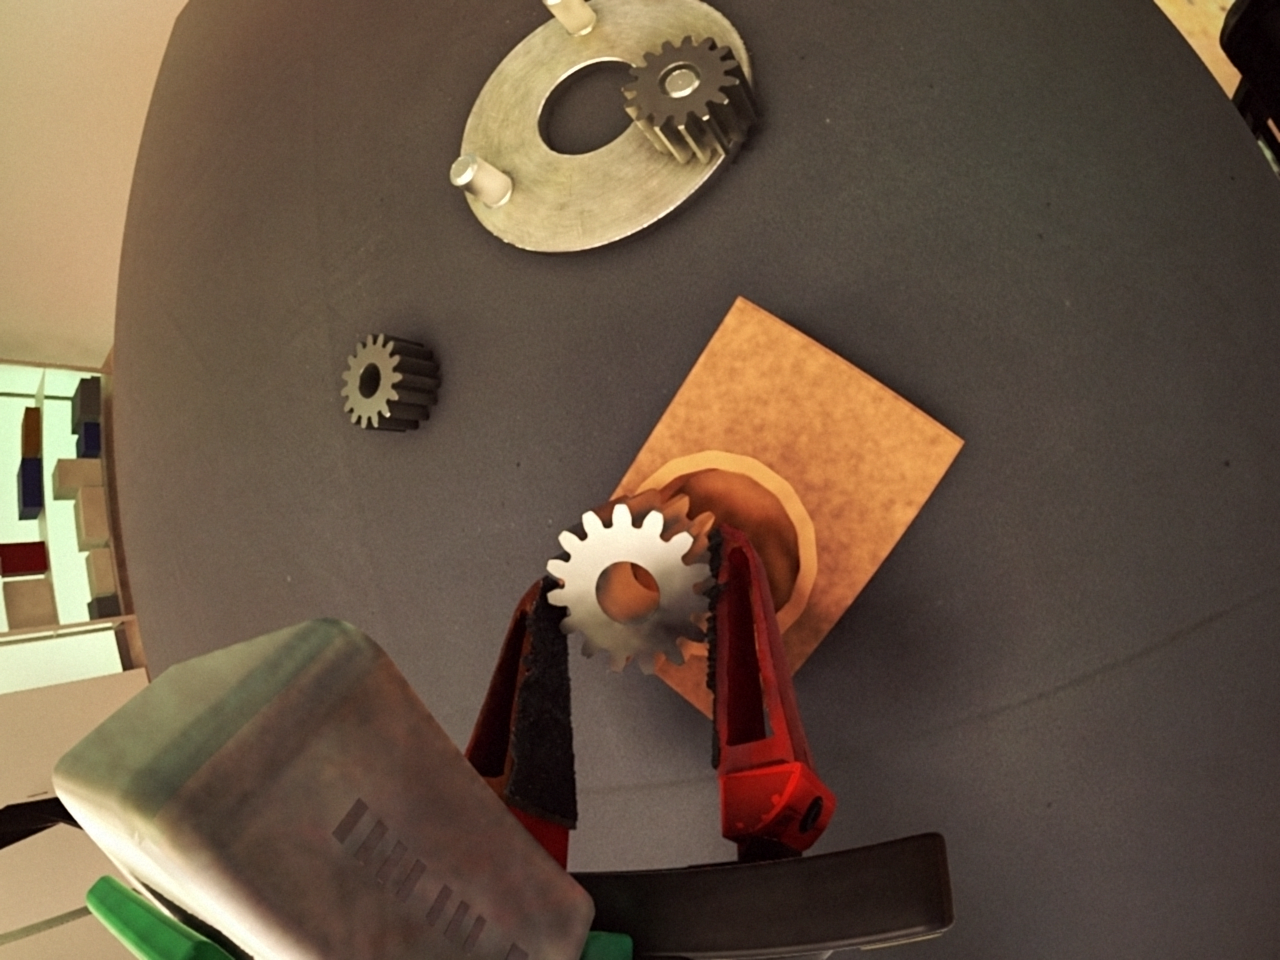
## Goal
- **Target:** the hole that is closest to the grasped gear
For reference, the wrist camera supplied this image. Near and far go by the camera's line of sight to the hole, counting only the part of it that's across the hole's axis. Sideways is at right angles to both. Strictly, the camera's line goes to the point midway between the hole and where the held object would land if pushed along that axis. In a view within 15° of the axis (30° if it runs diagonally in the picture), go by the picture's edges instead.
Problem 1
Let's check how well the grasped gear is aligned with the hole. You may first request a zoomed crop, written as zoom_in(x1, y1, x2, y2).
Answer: zoom_in(450, 340, 840, 730)
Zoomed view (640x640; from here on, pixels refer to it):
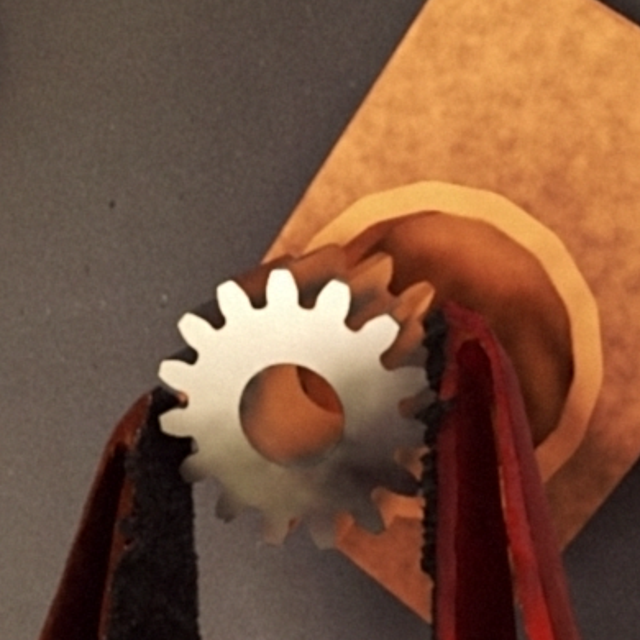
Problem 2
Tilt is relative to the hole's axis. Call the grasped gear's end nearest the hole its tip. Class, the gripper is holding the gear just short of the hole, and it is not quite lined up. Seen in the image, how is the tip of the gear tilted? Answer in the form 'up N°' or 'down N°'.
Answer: up 8°
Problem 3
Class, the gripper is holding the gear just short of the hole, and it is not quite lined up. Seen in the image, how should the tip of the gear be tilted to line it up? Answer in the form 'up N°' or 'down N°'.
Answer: down 8°
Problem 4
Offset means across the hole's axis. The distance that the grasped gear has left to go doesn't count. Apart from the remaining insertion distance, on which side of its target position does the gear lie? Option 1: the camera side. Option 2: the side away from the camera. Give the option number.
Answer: 2
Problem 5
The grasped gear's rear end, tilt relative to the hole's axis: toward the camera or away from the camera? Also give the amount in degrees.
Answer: 2 degrees toward
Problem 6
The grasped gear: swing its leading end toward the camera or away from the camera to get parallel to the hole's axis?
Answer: toward
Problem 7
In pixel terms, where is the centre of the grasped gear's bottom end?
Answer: (340, 370)
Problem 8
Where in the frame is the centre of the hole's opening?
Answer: (430, 355)
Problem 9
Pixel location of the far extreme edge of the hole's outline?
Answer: (308, 404)
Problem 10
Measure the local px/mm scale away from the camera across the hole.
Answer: 5.8
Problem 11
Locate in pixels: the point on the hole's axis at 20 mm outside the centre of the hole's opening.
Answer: (391, 372)
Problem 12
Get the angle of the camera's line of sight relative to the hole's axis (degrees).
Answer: 18
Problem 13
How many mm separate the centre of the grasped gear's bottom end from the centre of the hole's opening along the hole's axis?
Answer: 4.9 mm
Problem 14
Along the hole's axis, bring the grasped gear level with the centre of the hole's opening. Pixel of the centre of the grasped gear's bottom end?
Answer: (351, 366)
